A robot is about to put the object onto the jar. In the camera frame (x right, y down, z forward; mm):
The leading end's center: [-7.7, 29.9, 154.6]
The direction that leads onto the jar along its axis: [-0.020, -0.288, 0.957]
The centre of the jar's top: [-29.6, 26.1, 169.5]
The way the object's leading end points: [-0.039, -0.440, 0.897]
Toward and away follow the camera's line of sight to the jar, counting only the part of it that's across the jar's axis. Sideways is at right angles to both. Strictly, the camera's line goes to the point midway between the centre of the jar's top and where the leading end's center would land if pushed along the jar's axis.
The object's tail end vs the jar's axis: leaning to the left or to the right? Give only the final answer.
right

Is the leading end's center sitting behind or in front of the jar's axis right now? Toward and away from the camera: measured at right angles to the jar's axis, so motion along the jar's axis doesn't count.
in front

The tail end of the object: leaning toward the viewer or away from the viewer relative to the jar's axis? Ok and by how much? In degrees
away, 8.9°

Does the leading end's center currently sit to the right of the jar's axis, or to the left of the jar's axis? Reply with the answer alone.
right
